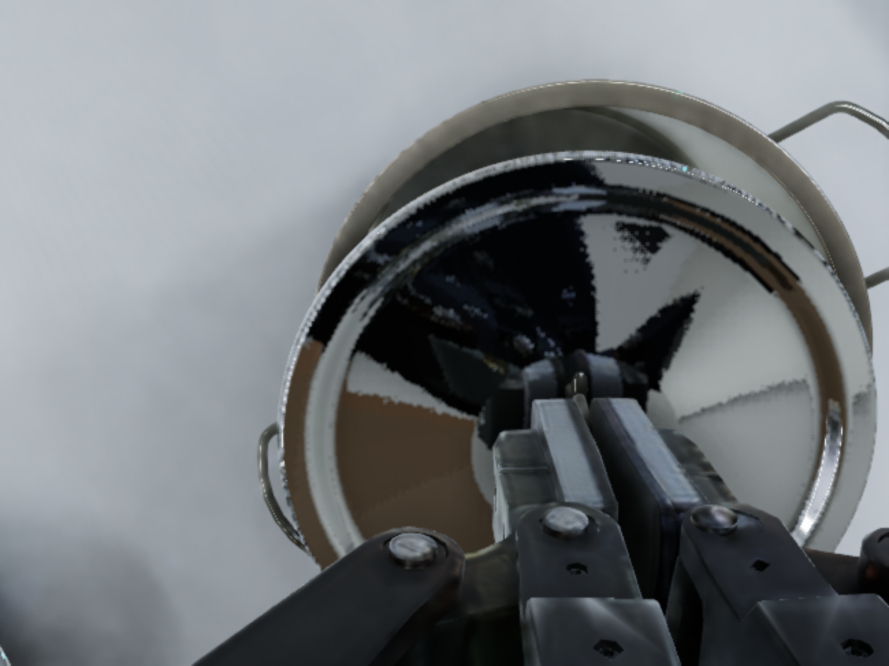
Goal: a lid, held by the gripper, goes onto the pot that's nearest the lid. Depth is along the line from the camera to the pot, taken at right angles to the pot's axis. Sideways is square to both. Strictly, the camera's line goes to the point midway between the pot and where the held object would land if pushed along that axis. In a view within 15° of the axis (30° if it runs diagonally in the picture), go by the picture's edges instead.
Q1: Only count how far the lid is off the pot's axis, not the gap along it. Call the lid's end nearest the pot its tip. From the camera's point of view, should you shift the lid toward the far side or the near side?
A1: The near side
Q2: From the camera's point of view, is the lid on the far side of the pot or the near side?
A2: The far side
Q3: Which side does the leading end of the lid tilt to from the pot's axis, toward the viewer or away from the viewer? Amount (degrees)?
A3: 7 degrees toward
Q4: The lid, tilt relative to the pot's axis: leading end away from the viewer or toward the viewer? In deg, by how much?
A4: 7 degrees toward
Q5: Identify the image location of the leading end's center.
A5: (571, 439)
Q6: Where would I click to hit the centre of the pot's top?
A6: (585, 361)
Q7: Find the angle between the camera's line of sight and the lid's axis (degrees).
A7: 28
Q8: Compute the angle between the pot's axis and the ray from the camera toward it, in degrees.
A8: 17
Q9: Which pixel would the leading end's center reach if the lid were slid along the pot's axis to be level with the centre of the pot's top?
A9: (566, 425)
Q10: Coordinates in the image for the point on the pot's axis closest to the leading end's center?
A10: (591, 373)
